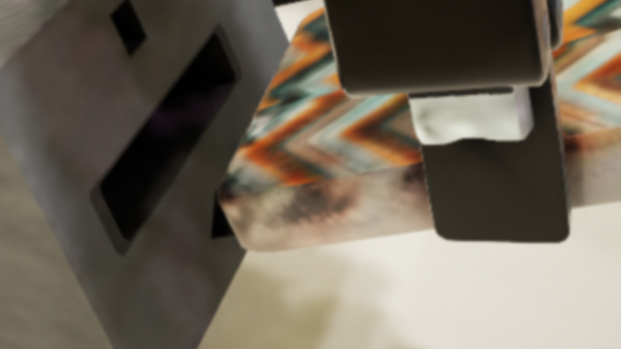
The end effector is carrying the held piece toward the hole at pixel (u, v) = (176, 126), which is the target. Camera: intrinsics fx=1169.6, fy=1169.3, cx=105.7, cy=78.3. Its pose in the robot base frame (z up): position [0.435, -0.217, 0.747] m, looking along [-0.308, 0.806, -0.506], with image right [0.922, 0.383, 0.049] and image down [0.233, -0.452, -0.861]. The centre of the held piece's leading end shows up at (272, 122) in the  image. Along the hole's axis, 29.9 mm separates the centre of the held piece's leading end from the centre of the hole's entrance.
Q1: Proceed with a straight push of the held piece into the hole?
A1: No. Turn the held piece 5° clockwise, as seen from its rear end. Shift the held piece 4.4 mm toward the top of the picture and 10.7 mm to the far side. Then guide it straight in.
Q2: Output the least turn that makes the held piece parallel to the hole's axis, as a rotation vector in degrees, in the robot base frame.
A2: [-1, -1, 1]
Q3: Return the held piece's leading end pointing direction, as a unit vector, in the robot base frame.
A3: [-0.87, 0.02, -0.49]
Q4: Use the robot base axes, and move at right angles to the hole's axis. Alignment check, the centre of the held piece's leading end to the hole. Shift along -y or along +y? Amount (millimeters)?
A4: 11.6 mm +y
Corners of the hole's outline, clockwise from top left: (215, 30), (237, 79), (127, 245), (97, 186)
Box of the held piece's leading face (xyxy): [209, 14, 322, 254]
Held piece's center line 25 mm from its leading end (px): (378, 99)
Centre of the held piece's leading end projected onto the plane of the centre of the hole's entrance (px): (159, 149)
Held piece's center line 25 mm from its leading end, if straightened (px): (378, 96)
